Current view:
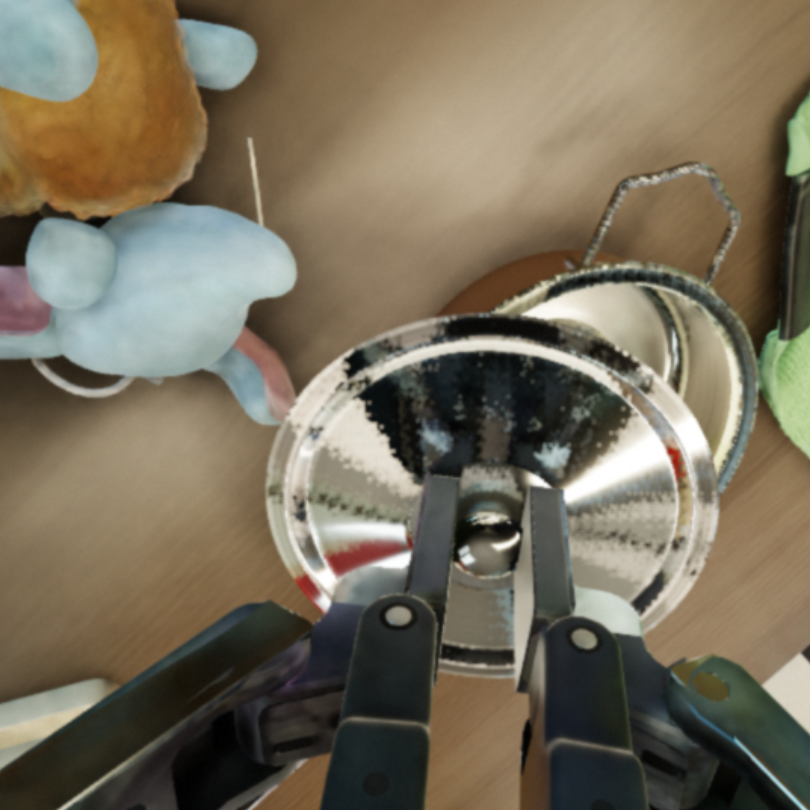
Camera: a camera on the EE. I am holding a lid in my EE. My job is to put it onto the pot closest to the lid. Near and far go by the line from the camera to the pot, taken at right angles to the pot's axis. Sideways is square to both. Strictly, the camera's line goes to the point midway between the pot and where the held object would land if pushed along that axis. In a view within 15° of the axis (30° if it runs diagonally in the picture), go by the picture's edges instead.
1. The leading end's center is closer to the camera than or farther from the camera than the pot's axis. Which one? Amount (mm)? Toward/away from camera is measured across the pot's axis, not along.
18 mm closer

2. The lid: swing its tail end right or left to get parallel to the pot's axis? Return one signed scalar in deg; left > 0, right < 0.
-18

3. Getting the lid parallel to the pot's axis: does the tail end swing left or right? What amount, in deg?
18° right

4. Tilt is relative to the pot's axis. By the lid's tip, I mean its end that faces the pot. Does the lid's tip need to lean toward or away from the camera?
It needs to lean toward the camera.

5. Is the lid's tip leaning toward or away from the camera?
It's leaning away from the camera.

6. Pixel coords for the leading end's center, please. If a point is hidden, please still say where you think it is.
[489, 515]

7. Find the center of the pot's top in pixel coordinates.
[590, 452]

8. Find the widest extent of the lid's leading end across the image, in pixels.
441

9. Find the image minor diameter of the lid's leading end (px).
355

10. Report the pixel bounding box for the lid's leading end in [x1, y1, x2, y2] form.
[272, 312, 712, 669]

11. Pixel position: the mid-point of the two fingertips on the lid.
[490, 519]

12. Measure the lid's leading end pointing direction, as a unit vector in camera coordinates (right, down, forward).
[0.05, -0.47, 0.88]

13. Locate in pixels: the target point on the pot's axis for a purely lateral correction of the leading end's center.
[622, 490]

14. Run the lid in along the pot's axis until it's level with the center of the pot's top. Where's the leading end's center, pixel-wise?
[465, 472]
